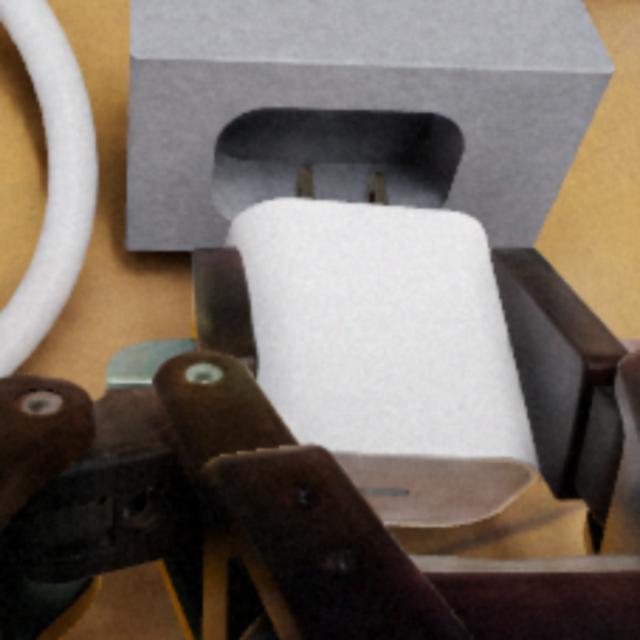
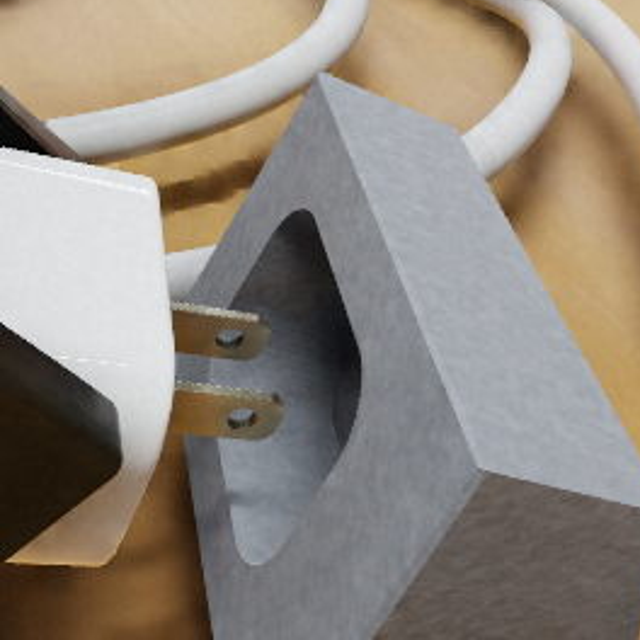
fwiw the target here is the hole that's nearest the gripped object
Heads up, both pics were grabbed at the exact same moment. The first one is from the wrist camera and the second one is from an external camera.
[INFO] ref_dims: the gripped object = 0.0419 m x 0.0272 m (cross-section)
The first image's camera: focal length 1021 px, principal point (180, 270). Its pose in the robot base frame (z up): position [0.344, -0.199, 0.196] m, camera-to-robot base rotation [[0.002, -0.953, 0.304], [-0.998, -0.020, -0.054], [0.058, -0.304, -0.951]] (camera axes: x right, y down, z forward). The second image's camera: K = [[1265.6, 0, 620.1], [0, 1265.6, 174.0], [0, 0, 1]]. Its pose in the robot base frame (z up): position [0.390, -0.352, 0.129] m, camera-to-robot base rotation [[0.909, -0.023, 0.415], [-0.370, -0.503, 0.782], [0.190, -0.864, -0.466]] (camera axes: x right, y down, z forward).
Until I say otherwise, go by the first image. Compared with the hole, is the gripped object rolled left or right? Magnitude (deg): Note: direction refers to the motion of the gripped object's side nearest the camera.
6° right
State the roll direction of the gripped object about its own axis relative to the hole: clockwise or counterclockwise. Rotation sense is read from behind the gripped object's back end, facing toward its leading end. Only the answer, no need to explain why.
clockwise
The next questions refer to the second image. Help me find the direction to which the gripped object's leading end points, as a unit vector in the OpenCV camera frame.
[0.82, 0.21, 0.53]
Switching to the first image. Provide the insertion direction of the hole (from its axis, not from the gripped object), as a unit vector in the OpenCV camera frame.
[-0.02, -0.75, 0.66]
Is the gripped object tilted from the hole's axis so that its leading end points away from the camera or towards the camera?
towards
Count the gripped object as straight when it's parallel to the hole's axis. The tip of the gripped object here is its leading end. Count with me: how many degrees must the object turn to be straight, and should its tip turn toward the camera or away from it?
8 degrees, away from the camera.
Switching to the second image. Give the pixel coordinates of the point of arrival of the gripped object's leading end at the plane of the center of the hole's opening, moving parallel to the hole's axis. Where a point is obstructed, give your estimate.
(275, 379)
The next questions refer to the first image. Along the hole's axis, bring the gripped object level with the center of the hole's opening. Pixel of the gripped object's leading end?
(337, 174)
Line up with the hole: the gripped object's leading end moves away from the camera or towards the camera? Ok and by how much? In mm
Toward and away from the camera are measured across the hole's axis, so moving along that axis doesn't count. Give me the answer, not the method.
0.6 mm towards
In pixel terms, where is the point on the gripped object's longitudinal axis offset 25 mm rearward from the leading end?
(354, 297)
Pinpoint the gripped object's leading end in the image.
(337, 175)
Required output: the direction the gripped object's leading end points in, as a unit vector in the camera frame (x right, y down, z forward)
[-0.02, -0.83, 0.55]
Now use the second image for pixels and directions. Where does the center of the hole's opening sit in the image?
(277, 373)
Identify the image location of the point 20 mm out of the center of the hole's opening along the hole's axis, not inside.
(105, 328)
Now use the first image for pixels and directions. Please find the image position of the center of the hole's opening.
(334, 172)
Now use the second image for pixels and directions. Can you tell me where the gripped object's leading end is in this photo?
(272, 378)
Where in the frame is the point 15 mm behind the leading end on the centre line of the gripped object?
(138, 361)
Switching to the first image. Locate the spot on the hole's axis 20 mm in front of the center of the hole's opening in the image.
(350, 257)
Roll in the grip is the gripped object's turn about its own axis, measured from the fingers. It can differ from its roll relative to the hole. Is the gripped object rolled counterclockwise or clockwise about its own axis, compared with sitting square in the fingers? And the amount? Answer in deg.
8° clockwise
